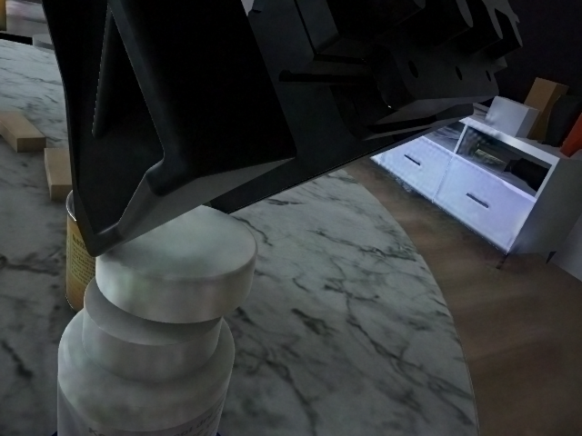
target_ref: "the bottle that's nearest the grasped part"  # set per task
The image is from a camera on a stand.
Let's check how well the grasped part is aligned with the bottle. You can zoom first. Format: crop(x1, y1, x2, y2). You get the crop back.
crop(40, 106, 370, 436)
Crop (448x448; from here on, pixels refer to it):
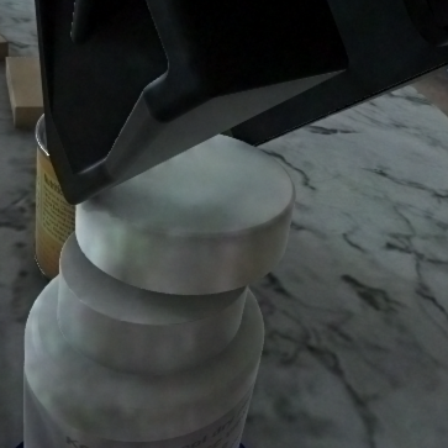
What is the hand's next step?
Move the grasped part 4.5 mm left and 7.2 mm to the near side. Then push it straight on.
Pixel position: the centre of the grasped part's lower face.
(185, 229)
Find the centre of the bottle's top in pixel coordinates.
(160, 256)
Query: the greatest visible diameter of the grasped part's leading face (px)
211 px
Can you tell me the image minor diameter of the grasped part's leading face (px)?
119 px
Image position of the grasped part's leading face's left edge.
(77, 218)
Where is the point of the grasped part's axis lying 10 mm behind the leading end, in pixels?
(191, 192)
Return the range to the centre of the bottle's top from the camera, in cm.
13.8 cm
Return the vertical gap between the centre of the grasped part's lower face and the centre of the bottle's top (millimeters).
2.8 mm
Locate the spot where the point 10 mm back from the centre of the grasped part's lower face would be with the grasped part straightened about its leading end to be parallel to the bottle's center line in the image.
(191, 192)
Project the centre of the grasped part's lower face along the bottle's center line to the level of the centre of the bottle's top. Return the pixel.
(184, 238)
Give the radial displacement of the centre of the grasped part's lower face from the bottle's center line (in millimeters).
8.5 mm
